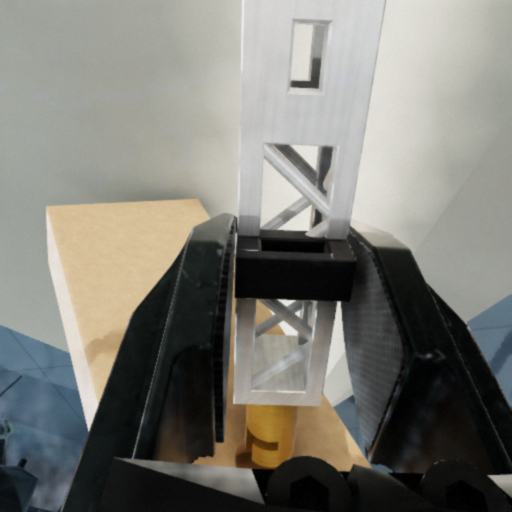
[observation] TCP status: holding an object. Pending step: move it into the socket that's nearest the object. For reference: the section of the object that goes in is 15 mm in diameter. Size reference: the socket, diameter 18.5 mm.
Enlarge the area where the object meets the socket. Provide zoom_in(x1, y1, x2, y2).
zoom_in(140, 250, 400, 510)
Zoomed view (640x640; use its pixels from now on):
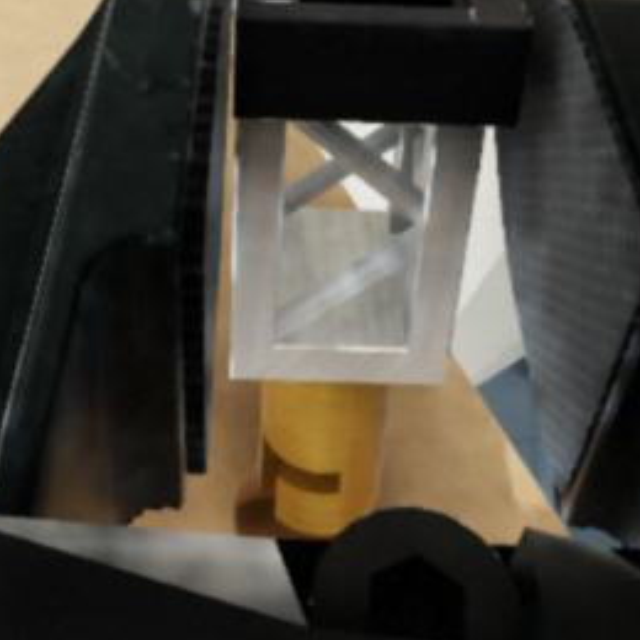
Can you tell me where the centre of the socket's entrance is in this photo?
(305, 519)
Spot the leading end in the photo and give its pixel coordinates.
(318, 484)
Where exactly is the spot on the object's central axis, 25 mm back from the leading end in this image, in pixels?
(330, 338)
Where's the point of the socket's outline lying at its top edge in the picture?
(304, 449)
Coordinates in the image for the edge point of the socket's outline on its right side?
(374, 528)
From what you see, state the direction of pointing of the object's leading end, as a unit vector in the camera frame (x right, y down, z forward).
[-0.04, 0.88, 0.48]
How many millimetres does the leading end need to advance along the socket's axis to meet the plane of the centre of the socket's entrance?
5.0 mm
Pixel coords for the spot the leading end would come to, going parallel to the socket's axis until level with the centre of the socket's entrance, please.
(306, 502)
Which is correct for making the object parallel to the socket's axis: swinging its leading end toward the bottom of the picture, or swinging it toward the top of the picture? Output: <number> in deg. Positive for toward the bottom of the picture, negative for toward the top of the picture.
-11
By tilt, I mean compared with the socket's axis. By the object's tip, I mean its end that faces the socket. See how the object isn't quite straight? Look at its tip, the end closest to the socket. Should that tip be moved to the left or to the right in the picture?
Left
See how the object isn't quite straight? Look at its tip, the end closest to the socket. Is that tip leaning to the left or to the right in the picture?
Right
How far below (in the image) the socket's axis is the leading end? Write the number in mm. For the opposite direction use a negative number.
-2.2
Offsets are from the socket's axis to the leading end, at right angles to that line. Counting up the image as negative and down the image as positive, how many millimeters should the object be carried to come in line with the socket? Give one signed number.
+2.2 mm
